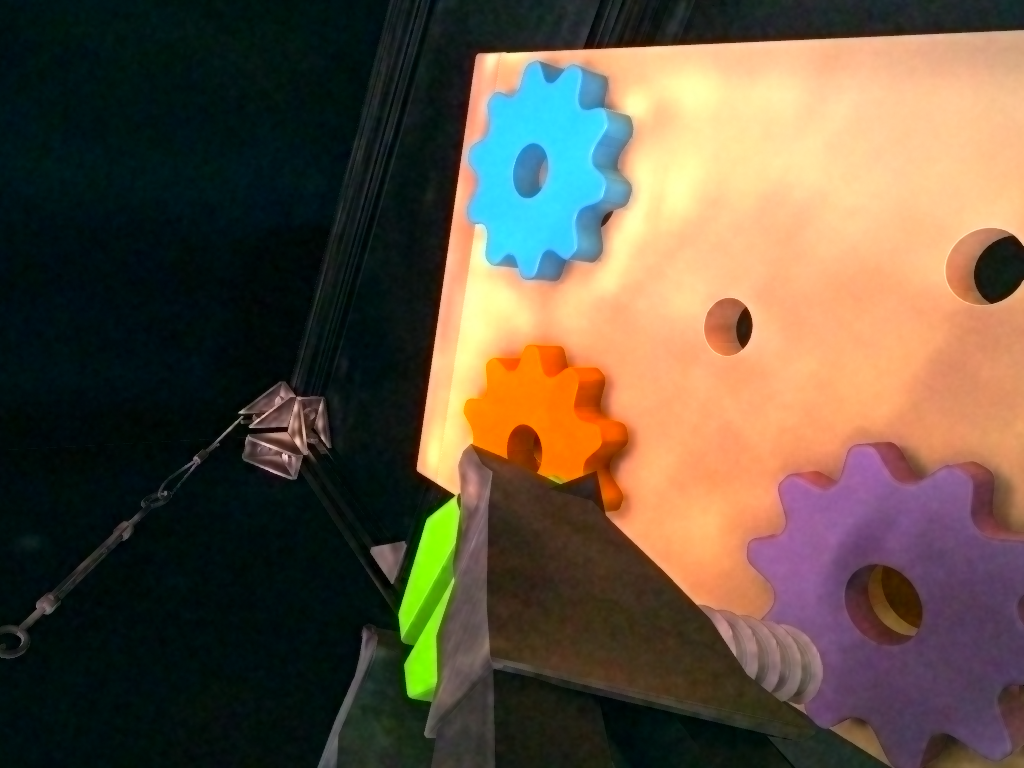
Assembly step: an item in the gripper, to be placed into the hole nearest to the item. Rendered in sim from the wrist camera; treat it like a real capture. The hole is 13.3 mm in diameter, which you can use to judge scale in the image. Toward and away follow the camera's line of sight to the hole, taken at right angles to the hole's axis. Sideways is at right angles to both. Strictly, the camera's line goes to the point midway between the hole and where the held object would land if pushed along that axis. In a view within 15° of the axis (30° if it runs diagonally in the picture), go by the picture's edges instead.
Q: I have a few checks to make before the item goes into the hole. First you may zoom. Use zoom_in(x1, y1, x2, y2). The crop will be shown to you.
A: zoom_in(640, 458, 950, 768)
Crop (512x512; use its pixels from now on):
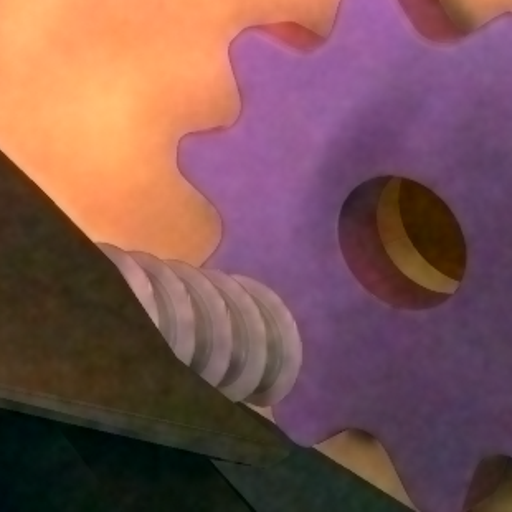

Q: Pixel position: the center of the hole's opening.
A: [399, 242]

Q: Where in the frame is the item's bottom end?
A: [263, 344]

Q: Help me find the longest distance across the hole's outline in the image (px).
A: 144 px

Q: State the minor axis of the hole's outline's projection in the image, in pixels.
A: 114 px

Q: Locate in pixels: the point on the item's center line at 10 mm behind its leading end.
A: [178, 326]

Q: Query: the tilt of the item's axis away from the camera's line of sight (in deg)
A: 45.6°

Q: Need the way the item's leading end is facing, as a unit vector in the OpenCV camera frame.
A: [0.88, 0.29, 0.38]

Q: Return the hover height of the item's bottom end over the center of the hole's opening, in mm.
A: 24.1 mm

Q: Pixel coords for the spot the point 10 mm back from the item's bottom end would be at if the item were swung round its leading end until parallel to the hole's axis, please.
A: [199, 370]

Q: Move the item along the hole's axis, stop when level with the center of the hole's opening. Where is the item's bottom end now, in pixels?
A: [393, 291]

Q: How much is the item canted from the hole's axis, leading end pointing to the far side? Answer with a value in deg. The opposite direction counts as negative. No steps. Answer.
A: -5.1

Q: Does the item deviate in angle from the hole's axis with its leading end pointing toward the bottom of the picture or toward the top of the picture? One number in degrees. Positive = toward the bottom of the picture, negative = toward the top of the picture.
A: 23.3

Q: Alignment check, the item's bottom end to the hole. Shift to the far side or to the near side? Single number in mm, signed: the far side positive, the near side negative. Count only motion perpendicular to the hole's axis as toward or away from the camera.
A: -3.2

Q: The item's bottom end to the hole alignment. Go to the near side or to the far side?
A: near side
